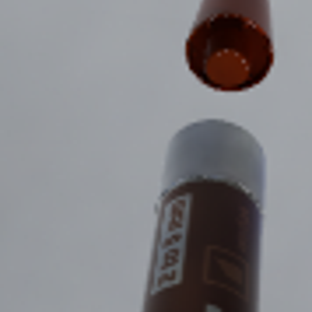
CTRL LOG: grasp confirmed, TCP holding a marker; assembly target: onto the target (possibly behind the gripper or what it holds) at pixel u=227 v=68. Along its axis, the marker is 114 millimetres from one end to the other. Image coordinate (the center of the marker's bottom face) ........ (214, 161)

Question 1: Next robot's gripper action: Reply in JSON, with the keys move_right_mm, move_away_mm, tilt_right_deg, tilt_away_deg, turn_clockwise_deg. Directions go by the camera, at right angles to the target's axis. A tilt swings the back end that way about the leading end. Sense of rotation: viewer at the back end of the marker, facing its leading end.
{"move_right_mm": 0.0, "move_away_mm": 0.1, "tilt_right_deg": -1, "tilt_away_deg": 1, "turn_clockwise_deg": 0}
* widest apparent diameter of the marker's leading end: 102 px
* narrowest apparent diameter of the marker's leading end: 82 px
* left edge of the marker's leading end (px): (164, 154)
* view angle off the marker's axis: 35°
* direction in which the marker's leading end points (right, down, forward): [0.14, -0.49, 0.86]
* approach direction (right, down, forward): [0.16, -0.50, 0.85]
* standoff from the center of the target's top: 31 mm
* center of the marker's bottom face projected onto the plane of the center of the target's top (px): (227, 68)
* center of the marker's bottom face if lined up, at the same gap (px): (214, 161)
